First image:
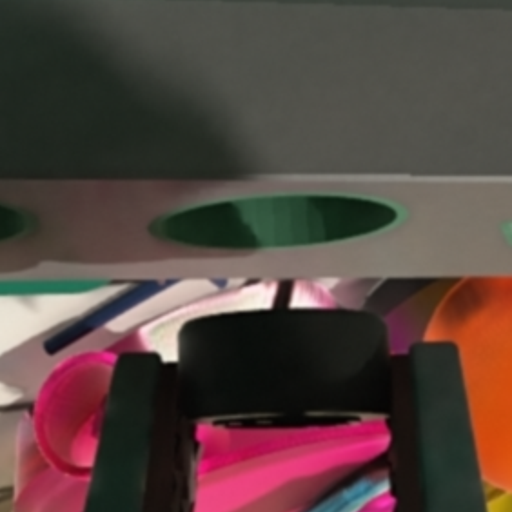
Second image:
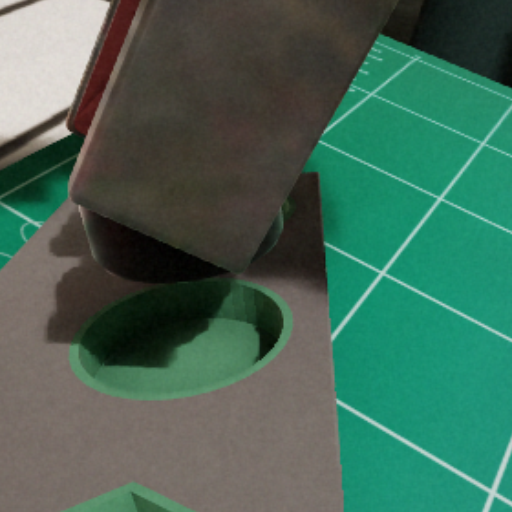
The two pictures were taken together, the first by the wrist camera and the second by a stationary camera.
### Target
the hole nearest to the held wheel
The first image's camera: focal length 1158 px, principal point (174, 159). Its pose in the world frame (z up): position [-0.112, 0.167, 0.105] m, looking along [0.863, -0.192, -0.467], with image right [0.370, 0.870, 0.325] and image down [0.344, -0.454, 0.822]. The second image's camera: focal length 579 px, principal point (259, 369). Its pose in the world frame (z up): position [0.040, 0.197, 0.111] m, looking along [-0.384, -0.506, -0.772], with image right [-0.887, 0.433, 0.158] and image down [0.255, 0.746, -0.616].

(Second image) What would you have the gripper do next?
Move the held wheel 3.4 mm left. Then guide it straight in.
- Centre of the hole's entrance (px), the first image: (276, 224)
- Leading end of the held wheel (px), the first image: (281, 322)
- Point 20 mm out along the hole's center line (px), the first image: (287, 391)
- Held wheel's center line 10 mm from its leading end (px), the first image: (285, 410)
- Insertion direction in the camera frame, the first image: [-0.04, -0.96, 0.27]
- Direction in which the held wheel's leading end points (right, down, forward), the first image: [-0.02, -0.96, 0.27]
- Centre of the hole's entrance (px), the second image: (181, 329)
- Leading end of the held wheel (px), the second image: (189, 242)
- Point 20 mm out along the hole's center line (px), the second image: (151, 189)
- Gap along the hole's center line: 12.4 mm
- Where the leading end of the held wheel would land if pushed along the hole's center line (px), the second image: (204, 324)
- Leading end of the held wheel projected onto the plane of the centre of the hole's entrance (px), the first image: (275, 218)
